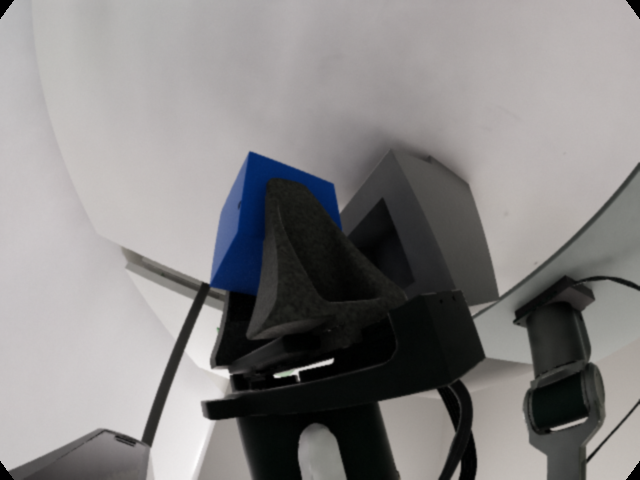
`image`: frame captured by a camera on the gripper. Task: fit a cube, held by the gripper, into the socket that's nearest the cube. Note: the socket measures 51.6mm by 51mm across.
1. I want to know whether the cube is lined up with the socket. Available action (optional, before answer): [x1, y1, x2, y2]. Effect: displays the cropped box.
[150, 100, 430, 380]
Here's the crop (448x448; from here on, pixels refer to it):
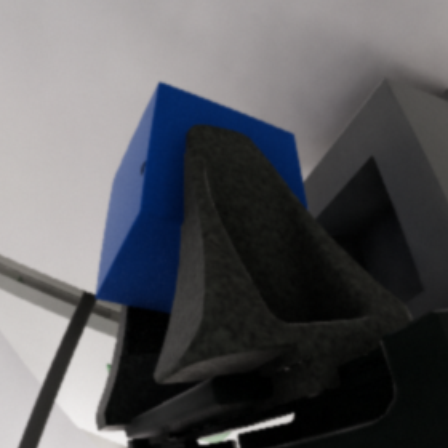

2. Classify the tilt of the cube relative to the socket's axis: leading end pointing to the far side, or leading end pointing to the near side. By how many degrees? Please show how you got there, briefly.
Leading end at [264, 231]
30 mm back along its center line: [182, 208]
If it were straight, that would be at [178, 224]
The difference has a component of 1.1 px to the near side
At about 0.81 px/mm, that's 1.1 / 0.81 = 1.4 mm
Its back end leans asin(1.4 / 30) = 3° that way, so its leading end points to the far side
Answer: Far side, 3°

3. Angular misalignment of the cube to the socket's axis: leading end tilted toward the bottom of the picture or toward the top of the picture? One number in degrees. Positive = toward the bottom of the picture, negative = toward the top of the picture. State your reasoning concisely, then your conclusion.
Leading end at [264, 231]
30 mm back along its center line: [182, 208]
If it were straight, that would be at [178, 224]
The difference has a component of 16.2 px toward the top of the picture
At about 3.21 px/mm, that's 16.2 / 3.21 = 5.0 mm
Its back end leans asin(5.0 / 30) = 10° that way, so its leading end points toward the bottom of the picture
Answer: 10

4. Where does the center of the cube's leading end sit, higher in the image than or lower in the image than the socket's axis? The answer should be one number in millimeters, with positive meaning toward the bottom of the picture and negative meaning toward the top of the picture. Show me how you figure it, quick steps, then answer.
Leading end at [264, 231], socket at [353, 255]
Gap along the axis ≈ 30.7 mm
Pushed straight in, it lands at [338, 237]
Its miss has a component of 17.7 px toward the top of the picture
Scale that way ≈ 2.75 px/mm
Offset = 17.7 / 2.75 = 6.4 mm
Answer: -6.4

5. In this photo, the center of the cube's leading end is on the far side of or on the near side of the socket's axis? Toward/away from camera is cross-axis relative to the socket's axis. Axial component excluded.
Far side

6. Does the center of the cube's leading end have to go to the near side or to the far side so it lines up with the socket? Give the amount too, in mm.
Near side, 9.8 mm

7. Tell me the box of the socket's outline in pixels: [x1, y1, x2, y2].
[303, 154, 424, 348]

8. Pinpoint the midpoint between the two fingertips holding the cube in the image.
[190, 188]

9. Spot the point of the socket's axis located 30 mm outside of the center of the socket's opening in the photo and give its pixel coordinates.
[278, 251]
